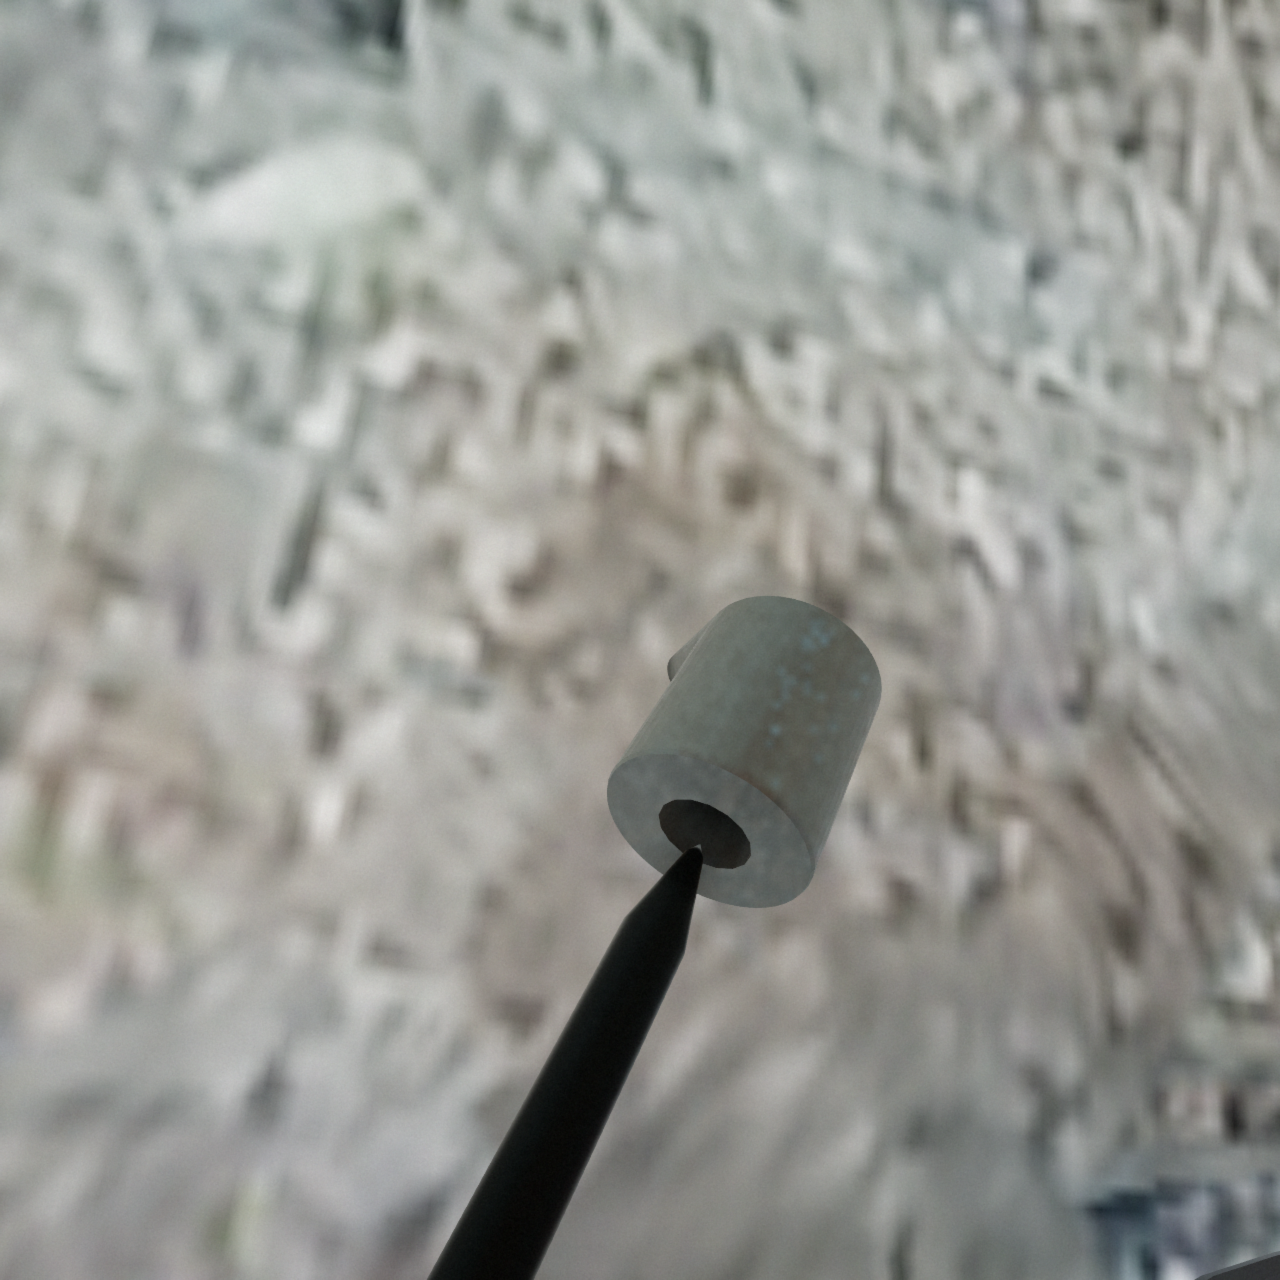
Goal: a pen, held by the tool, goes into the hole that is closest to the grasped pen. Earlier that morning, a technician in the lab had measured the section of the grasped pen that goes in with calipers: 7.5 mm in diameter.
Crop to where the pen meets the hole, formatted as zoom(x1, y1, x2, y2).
zoom(540, 750, 860, 1070)
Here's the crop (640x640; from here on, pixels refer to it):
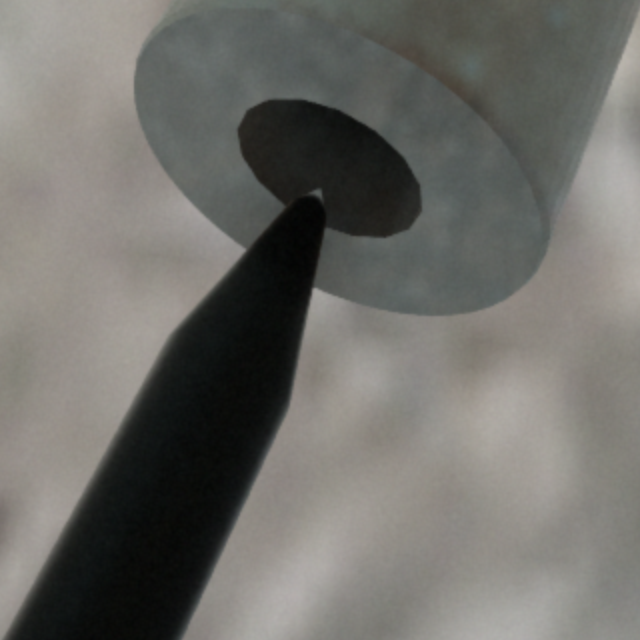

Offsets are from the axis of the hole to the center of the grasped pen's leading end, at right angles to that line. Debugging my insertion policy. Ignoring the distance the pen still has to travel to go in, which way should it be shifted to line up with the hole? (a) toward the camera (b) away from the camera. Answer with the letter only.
b

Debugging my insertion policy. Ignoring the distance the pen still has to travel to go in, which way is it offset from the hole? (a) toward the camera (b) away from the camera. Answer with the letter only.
a

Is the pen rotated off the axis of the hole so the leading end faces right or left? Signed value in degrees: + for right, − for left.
0
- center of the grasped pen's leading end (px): [320, 187]
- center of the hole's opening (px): [328, 169]
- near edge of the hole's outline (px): [354, 117]
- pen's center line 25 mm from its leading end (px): [133, 559]
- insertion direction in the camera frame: [0.44, -0.60, 0.67]
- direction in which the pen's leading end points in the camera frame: [0.42, -0.56, 0.71]
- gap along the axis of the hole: 2.4 mm
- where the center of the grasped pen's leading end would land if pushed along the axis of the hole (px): [336, 157]
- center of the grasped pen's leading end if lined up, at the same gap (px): [312, 199]
